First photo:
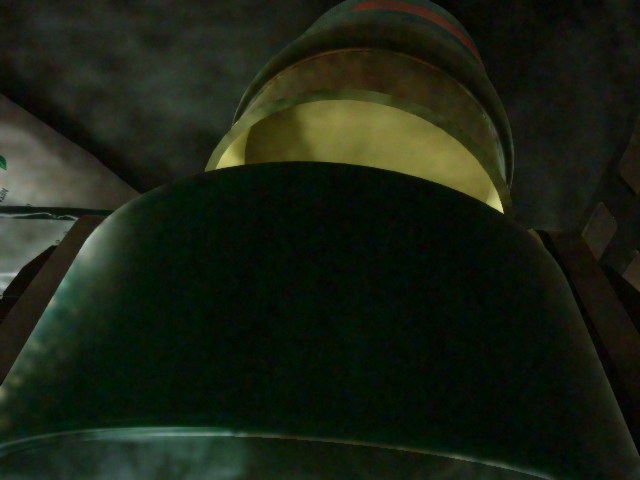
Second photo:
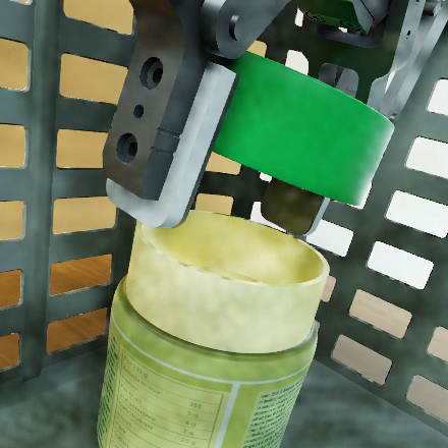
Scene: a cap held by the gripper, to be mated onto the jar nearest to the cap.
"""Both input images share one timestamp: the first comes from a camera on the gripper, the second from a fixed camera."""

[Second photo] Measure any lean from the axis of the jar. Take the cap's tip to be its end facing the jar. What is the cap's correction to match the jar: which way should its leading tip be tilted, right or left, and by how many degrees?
Right, 9 degrees
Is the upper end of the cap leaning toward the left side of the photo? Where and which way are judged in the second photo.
No
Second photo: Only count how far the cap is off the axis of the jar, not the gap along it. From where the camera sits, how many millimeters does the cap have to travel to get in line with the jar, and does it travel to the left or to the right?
0.7 mm, to the right
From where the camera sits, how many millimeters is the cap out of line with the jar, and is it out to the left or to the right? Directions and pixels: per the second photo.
0.7 mm, to the left
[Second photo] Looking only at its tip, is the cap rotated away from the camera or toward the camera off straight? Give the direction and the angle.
Toward the camera, 4°
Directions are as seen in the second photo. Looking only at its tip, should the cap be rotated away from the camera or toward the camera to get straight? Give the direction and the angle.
Away from the camera, 4°
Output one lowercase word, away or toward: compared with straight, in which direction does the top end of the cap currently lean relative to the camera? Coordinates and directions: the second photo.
away
